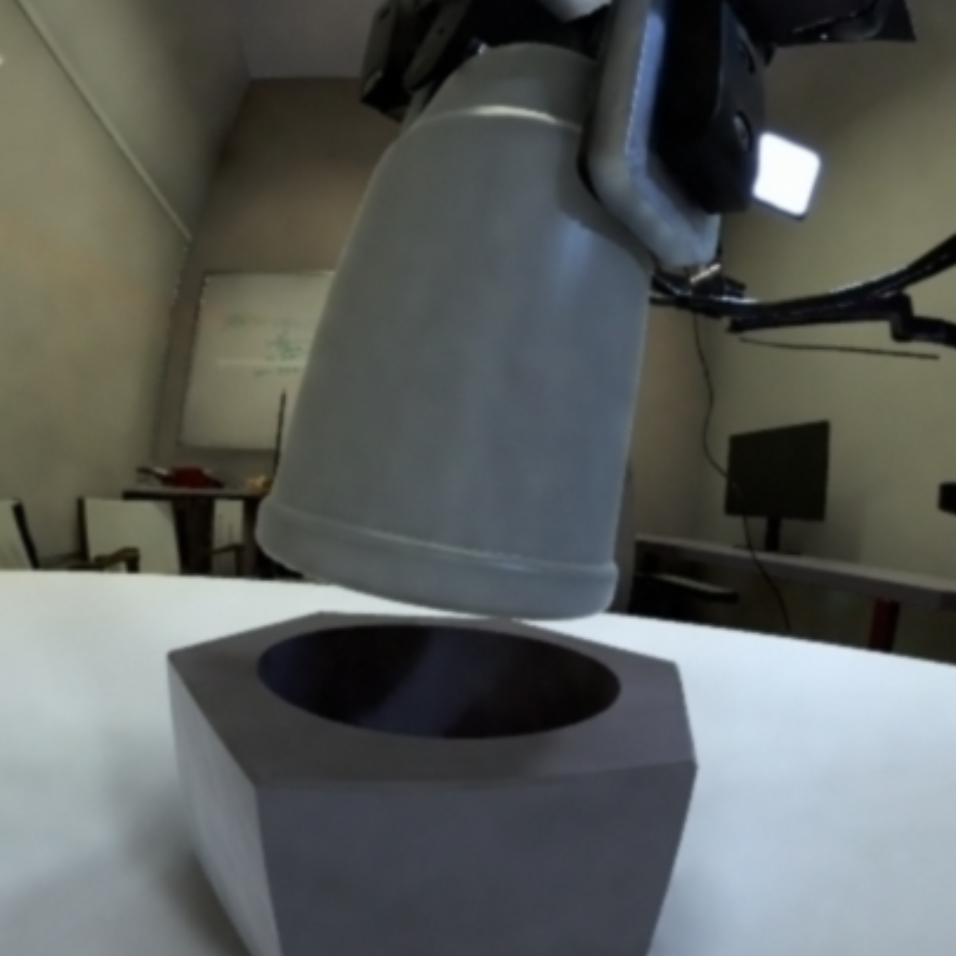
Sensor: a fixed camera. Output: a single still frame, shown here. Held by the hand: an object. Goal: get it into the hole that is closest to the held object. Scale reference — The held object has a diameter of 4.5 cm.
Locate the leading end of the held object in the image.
(433, 568)
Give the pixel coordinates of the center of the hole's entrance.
(439, 663)
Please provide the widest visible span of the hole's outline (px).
364
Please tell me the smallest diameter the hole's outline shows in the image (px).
112
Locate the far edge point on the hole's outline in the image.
(440, 625)
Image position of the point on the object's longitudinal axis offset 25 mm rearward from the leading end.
(473, 374)
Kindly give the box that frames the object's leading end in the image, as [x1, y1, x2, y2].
[254, 532, 609, 625]
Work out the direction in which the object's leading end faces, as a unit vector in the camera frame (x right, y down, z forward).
[-0.20, 0.97, 0.14]
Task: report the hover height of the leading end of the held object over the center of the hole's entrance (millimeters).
14
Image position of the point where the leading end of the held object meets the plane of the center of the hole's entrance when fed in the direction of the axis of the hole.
(427, 671)
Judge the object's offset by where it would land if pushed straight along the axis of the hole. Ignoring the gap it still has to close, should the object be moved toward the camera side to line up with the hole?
No
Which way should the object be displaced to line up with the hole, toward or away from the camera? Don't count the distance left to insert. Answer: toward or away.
away
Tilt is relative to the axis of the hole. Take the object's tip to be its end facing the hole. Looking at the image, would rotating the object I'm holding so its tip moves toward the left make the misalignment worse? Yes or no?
Yes
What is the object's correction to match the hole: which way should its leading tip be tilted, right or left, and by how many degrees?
Right, 7 degrees
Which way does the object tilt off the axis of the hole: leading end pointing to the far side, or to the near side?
far side
